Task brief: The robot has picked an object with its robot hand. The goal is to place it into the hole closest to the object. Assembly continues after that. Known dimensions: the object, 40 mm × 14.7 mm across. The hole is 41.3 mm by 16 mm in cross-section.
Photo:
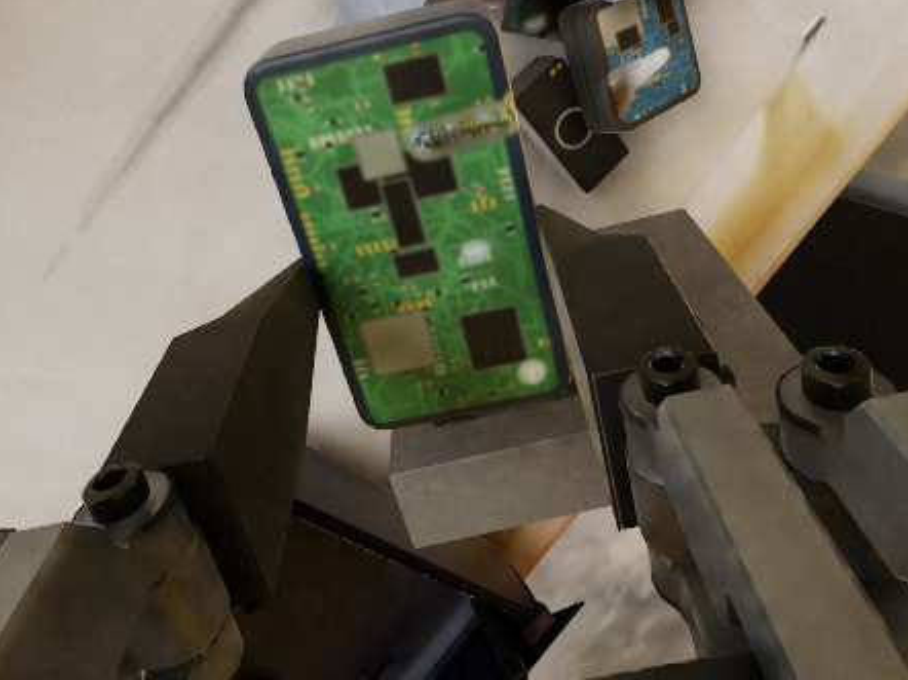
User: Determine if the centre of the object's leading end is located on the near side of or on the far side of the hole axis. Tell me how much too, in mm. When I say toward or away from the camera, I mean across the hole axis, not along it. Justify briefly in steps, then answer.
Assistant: Leading end at [468, 392], hole at [517, 385]
Gap along the axis ≈ 21.1 mm
Pushed straight in, it lands at [492, 474]
Its miss has a component of 78.3 px to the near side
Scale that way ≈ 3.15 px/mm
Offset = 78.3 / 3.15 = 24.9 mm
=> near side, 24.9 mm

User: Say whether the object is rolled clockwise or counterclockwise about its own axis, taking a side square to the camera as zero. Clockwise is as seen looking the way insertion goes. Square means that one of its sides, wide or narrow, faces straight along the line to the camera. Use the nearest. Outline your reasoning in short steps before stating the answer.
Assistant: Across its leading end, its midline runs from [376, 410] to [562, 374]
Square to the camera, that would run from [376, 420] to [559, 365]
So it's rolled about 9° clockwise
=> clockwise
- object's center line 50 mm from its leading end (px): [401, 155]
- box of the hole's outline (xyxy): [431, 346, 612, 428]
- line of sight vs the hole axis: 52 deg
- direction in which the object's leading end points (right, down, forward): [0.23, 0.89, 0.39]
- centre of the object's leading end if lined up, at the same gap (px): [498, 310]
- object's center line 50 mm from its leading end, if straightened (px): [400, 155]
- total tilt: 0 deg
